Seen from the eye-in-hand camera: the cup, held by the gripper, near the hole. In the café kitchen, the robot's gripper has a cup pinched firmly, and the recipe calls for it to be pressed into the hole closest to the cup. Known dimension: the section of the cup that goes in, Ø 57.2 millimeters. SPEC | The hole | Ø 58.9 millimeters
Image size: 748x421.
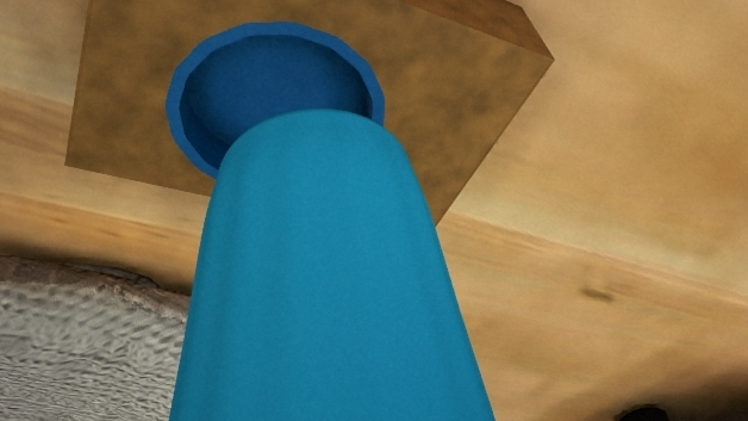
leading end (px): [315, 170]
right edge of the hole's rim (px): [373, 118]
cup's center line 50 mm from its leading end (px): [326, 328]
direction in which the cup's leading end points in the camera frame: [-0.13, -0.73, 0.67]
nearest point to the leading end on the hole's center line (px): [278, 165]
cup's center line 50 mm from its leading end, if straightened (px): [323, 317]
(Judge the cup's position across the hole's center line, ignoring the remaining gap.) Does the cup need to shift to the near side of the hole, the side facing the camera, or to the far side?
near
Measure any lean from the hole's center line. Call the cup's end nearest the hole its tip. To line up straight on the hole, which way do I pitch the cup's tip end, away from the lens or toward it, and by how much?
Away from the lens, 6°
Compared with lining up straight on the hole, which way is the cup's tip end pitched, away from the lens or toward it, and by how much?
Toward the lens, 6°
